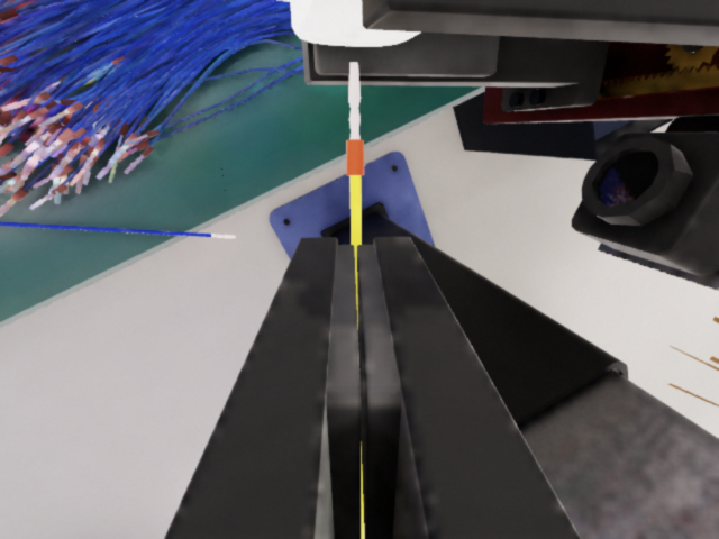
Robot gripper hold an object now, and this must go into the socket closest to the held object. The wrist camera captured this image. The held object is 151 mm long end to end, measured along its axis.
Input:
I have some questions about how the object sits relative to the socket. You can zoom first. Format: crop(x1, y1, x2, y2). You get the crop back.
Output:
crop(230, 0, 470, 240)
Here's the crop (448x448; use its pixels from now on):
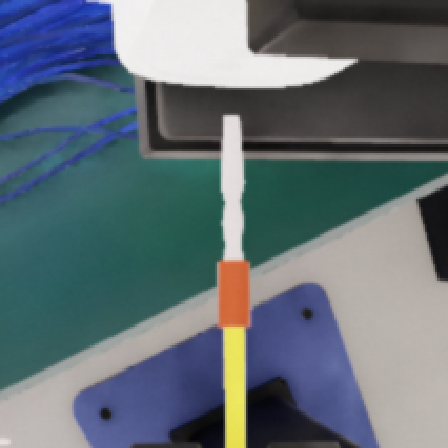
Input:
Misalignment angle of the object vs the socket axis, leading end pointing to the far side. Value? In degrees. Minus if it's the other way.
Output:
9
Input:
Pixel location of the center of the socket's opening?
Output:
(231, 70)
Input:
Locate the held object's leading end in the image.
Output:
(231, 118)
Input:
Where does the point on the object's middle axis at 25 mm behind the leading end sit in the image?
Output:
(235, 405)
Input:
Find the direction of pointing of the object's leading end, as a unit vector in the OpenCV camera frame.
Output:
[-0.01, -0.98, -0.22]
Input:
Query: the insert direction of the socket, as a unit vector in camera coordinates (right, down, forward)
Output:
[-0.01, -0.93, -0.36]
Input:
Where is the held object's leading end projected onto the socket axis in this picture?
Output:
(232, 116)
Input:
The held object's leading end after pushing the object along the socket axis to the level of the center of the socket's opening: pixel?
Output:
(230, 71)
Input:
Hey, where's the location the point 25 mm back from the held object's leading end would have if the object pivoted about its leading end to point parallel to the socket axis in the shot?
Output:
(235, 400)
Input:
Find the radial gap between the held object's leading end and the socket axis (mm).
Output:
0.6 mm
